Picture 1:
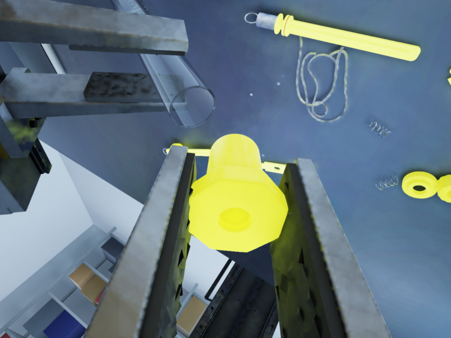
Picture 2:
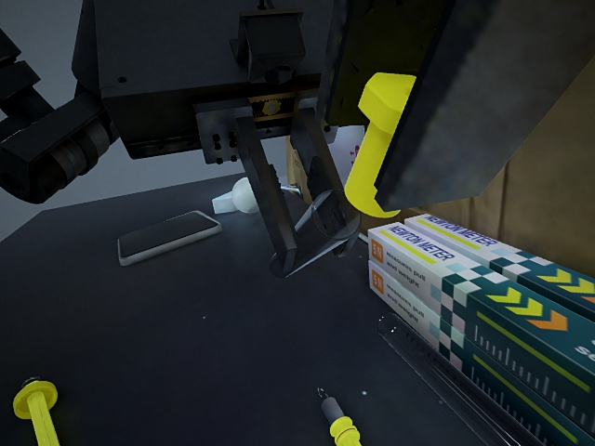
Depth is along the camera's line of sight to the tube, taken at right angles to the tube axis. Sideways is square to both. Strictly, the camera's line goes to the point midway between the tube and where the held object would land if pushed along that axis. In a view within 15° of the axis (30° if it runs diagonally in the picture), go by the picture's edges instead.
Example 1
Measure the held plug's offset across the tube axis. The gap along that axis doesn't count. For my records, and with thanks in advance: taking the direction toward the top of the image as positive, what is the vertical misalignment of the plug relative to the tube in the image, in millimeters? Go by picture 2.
-3.2 mm
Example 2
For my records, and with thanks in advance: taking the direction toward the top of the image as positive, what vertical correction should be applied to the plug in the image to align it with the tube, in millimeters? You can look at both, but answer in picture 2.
+3.2 mm
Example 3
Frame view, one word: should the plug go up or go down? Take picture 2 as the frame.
up
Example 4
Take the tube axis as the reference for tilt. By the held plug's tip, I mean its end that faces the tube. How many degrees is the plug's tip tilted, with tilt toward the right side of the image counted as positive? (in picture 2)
-3°
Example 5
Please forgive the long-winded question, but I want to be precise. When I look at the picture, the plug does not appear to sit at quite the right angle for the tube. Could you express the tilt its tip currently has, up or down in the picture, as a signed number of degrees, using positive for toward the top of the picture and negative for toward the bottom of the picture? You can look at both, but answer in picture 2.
-30°
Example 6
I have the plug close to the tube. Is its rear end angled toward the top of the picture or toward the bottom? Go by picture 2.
Top
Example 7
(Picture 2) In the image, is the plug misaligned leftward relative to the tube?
No
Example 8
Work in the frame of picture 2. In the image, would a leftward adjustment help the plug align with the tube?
Yes
